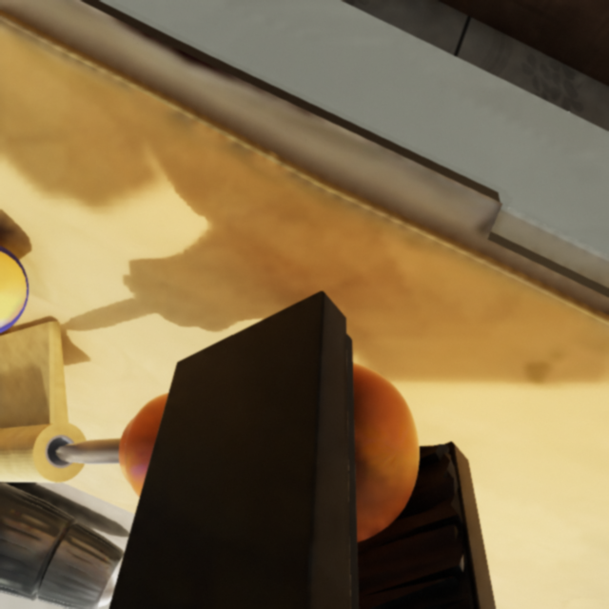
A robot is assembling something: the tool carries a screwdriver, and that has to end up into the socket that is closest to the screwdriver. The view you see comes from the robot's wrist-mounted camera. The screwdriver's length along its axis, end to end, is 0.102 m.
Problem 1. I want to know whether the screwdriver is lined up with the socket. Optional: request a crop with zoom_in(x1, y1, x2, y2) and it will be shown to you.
zoom_in(0, 390, 150, 540)
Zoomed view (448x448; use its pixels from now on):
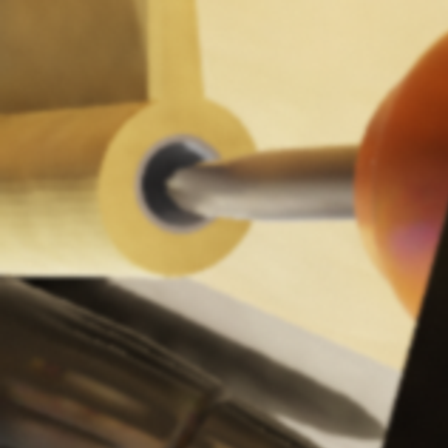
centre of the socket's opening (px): [182, 185]
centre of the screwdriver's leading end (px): [170, 186]
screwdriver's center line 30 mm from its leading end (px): [374, 184]
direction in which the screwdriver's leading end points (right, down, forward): [-0.74, 0.14, 0.65]
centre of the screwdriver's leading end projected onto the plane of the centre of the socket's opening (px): [130, 187]
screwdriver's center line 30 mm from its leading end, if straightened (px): [373, 178]
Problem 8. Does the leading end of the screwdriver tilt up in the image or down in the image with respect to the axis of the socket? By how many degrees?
up, 1 degree
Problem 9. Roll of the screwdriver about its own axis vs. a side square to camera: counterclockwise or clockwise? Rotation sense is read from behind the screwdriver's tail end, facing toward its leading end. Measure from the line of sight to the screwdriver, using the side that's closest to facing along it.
counterclockwise
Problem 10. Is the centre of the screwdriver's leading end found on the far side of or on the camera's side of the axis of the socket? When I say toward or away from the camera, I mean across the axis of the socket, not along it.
camera's side
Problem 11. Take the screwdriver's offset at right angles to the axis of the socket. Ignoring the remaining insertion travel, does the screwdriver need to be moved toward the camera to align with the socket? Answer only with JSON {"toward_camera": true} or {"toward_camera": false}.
{"toward_camera": false}
